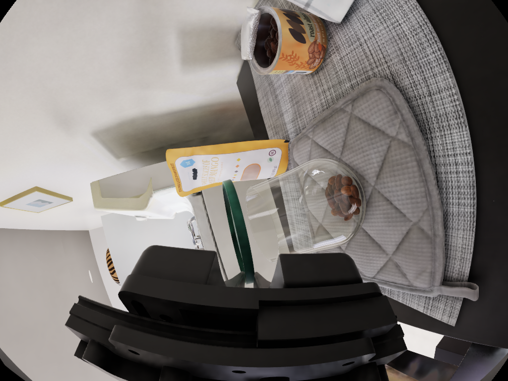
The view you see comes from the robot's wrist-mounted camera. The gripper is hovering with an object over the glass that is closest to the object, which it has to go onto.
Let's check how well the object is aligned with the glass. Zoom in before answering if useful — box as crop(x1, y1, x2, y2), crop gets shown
crop(180, 150, 320, 290)
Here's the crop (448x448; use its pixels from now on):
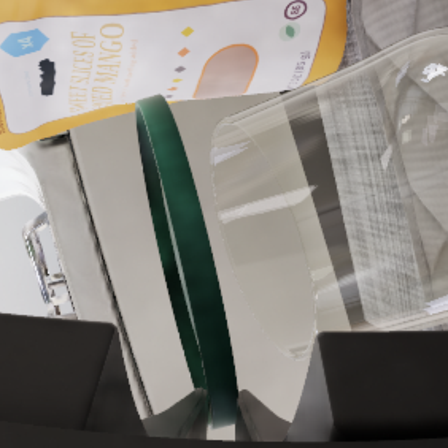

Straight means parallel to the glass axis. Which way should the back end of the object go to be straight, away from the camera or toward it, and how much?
Toward the camera, 6 degrees.

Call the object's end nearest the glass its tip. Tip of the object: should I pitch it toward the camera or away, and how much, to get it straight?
Away, 6°

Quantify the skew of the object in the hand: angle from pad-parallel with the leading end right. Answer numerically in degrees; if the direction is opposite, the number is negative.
+73

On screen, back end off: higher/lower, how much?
Higher, 5°

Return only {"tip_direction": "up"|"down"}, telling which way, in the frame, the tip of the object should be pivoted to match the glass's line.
{"tip_direction": "up"}

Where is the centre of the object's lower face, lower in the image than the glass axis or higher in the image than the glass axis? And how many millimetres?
0.4 mm higher

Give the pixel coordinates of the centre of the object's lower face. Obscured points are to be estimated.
(193, 259)

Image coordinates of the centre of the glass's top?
(254, 241)

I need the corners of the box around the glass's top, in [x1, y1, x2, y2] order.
[207, 117, 315, 361]

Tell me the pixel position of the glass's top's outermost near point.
(297, 227)

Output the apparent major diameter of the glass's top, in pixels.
256

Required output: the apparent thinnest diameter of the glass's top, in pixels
76

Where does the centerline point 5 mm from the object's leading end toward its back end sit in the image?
(174, 263)

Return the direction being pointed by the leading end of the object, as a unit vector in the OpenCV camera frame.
[0.96, -0.19, 0.19]

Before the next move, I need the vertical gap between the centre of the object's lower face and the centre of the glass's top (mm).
18.1

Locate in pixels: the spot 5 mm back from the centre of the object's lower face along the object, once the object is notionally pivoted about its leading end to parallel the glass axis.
(175, 265)

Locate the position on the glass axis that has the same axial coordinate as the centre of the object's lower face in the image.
(192, 261)
